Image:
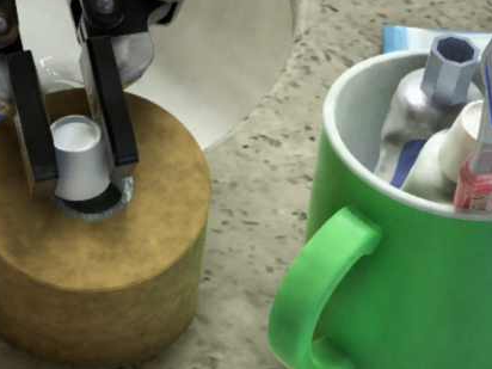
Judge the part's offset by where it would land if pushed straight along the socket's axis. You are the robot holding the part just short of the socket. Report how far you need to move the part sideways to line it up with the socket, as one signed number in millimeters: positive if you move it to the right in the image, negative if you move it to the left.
+3 mm
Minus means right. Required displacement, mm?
-3 mm
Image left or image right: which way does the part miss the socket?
Image left
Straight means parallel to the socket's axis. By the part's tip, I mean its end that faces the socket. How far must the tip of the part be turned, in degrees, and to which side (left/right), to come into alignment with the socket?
3.1 degrees, left
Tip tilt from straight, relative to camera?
13.4° toward the camera.
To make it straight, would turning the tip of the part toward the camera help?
No
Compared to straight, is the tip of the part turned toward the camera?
Yes
